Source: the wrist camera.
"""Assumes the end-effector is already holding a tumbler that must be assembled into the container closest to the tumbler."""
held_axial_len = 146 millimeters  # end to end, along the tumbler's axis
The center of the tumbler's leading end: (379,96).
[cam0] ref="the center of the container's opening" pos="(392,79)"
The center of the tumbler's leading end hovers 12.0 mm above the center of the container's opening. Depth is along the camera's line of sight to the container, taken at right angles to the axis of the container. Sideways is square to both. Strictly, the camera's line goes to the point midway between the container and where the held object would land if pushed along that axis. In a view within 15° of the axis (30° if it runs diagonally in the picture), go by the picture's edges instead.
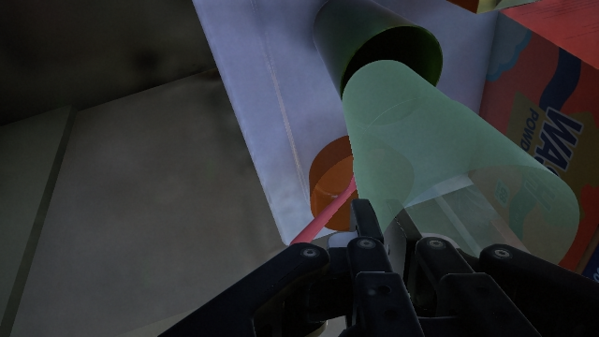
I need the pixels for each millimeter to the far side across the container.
1.1
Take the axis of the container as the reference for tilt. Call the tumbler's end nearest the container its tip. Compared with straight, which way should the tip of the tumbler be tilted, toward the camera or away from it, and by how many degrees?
Toward the camera, 12°
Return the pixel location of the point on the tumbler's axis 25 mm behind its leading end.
(389,112)
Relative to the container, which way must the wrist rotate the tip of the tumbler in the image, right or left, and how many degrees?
Left, 3 degrees
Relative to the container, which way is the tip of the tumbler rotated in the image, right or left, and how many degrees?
Right, 3 degrees
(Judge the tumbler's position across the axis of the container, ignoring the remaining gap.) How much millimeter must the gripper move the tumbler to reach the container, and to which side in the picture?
13.8 mm to the right
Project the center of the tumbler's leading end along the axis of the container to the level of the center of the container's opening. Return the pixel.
(373,88)
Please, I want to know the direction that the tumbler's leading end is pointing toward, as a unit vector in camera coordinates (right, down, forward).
[-0.08, -0.55, 0.83]
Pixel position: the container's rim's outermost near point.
(363,44)
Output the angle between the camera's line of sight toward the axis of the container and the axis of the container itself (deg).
39
